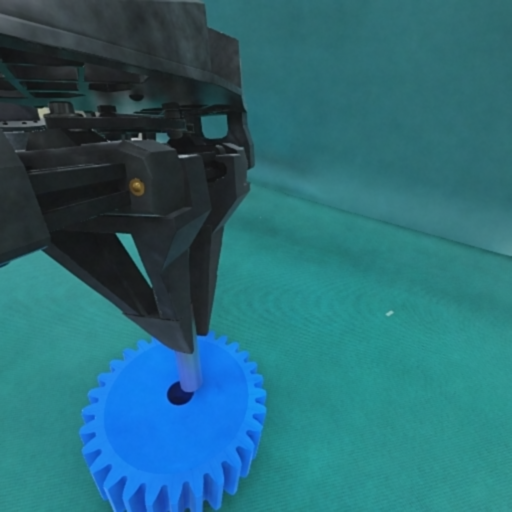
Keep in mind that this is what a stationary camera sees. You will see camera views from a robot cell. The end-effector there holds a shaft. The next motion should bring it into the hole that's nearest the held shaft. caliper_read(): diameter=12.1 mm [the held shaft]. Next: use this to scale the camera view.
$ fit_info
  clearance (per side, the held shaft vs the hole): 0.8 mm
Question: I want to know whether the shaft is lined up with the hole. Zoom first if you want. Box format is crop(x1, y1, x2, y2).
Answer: crop(150, 350, 250, 450)
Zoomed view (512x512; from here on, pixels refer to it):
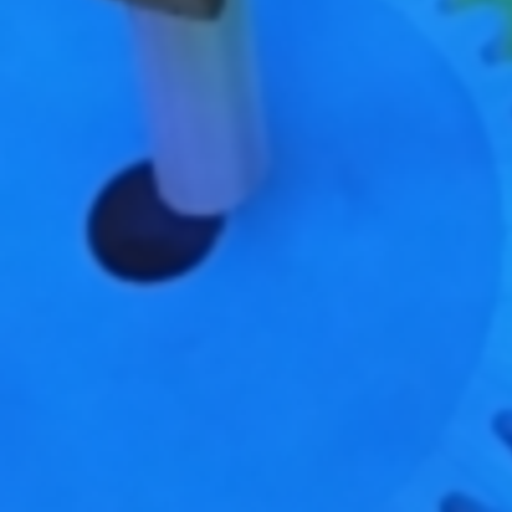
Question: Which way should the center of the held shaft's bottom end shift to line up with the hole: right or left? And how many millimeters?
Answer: Left, 6 mm
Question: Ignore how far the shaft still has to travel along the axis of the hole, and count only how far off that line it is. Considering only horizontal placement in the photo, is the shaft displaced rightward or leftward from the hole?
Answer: It's displaced rightward.
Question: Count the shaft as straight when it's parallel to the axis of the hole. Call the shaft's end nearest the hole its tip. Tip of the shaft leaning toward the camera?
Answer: Yes
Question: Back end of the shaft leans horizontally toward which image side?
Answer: Left
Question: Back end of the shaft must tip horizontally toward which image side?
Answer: Right
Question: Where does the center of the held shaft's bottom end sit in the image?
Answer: (214, 171)
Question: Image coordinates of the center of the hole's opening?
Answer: (157, 217)
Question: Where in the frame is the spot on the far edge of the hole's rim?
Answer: (156, 159)
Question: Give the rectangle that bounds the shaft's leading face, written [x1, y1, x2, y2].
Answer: [157, 127, 270, 218]
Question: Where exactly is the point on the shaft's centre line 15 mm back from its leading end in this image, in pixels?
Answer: (197, 66)
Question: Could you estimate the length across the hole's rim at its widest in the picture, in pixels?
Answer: 137 px
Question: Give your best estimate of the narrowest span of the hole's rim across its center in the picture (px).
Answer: 114 px
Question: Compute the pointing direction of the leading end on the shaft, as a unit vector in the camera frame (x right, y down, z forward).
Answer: [0.02, 0.92, 0.40]
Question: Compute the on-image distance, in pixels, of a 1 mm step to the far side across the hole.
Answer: 8.5
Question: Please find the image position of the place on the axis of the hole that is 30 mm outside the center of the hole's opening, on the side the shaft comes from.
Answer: (148, 38)
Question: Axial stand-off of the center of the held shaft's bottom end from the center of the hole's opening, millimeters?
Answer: 6 mm
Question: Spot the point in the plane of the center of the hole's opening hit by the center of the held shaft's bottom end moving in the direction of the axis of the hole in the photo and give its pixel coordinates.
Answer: (214, 203)
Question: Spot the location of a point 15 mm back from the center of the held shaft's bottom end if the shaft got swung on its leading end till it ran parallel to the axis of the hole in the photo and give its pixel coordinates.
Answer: (213, 83)
